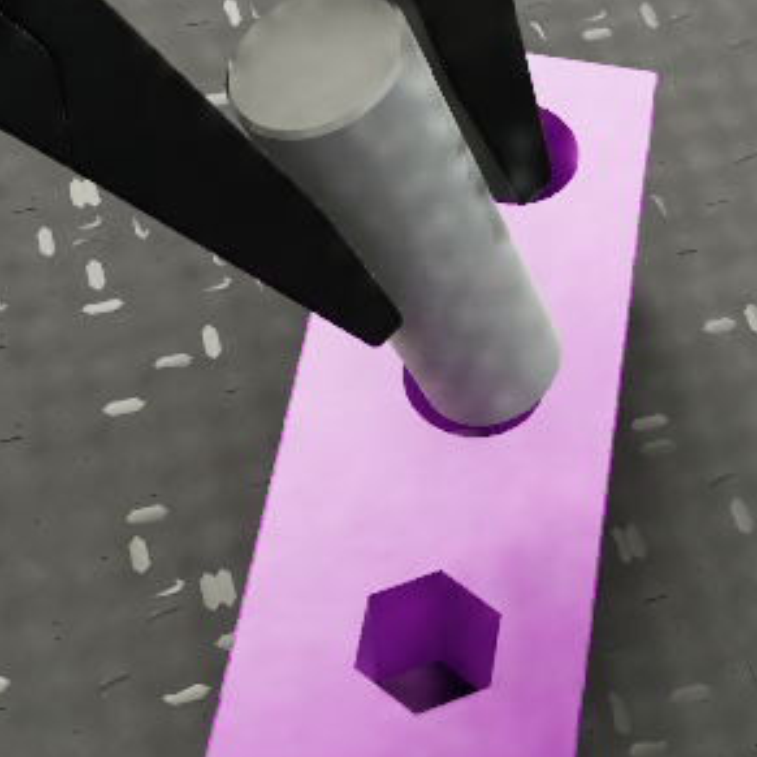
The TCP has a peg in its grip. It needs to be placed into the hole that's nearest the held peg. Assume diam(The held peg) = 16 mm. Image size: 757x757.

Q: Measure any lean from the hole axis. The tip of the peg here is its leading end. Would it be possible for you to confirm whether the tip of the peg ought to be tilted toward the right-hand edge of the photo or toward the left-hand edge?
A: It ought to be tilted toward the left-hand edge.
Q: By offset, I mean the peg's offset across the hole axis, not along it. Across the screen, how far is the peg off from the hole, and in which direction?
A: 1.9 mm to the right
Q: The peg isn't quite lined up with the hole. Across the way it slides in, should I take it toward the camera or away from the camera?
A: away
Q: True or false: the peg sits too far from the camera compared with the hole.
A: False
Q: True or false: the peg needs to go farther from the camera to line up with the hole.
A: True
